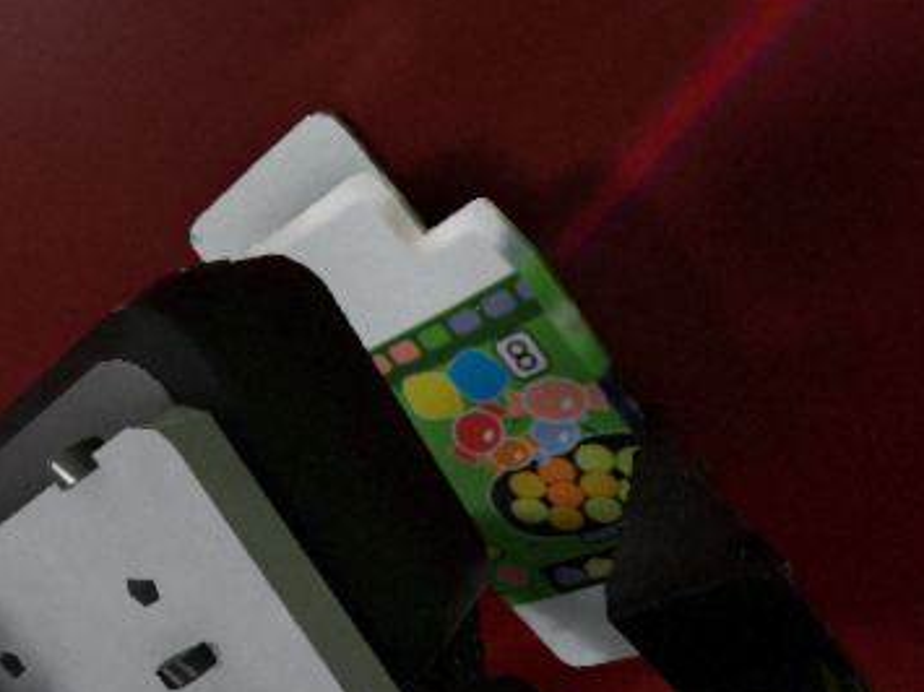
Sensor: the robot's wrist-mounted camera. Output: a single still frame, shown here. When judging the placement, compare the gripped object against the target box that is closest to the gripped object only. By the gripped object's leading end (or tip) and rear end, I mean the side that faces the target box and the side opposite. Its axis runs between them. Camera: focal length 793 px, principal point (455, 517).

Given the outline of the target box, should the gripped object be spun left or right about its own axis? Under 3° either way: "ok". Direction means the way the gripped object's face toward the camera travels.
ok
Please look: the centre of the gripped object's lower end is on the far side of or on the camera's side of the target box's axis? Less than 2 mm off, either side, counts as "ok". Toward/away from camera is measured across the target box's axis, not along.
camera's side
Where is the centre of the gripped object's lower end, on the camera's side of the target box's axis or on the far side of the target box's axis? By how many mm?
9.2 mm to the camera's side
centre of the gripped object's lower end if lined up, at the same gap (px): (415, 471)
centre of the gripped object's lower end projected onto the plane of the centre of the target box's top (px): (526, 400)
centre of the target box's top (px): (429, 414)
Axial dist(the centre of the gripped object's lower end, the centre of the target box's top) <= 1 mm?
no
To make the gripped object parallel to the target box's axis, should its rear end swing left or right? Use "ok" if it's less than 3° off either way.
right
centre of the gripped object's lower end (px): (519, 459)
